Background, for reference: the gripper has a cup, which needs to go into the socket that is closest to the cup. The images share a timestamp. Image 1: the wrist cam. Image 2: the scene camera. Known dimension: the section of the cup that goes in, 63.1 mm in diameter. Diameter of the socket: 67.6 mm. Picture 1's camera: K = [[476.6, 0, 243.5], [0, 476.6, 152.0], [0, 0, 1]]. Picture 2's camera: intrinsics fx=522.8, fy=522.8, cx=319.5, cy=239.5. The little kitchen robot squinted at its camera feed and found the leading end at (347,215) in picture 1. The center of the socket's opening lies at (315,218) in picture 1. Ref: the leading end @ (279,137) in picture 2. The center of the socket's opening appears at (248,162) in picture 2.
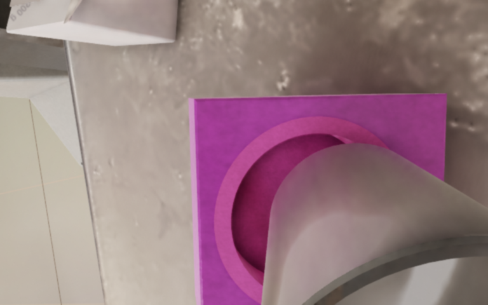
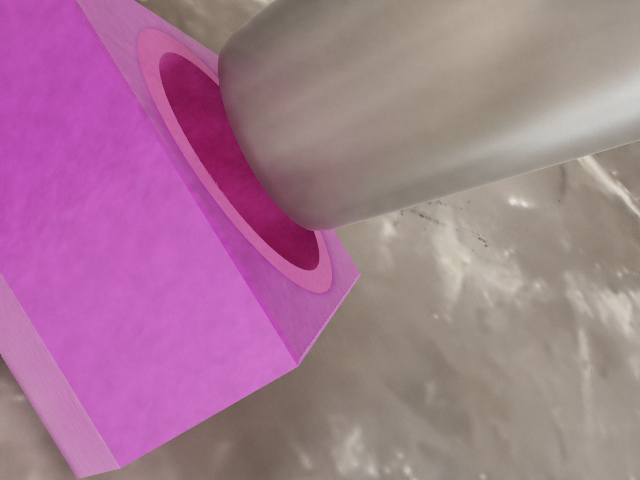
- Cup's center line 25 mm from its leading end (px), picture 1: (363,247)
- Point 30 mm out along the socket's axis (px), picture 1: (343,241)
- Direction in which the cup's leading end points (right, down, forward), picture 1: [0.00, -0.29, 0.96]
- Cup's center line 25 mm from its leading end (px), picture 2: (357,98)
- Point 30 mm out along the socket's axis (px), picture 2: (341,98)
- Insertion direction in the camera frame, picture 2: [-0.83, 0.52, 0.21]
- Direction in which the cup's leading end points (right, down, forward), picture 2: [-0.86, 0.35, 0.37]
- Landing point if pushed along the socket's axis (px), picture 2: (254,155)
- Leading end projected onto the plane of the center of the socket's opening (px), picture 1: (339,209)
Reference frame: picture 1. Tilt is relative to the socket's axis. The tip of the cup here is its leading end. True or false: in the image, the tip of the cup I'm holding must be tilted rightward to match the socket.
False
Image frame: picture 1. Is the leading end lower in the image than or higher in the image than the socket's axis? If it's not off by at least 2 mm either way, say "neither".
Higher
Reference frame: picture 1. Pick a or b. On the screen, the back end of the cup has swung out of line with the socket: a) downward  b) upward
a
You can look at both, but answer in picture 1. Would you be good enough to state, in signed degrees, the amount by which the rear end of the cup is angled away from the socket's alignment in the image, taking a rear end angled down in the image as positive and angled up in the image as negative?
+10°
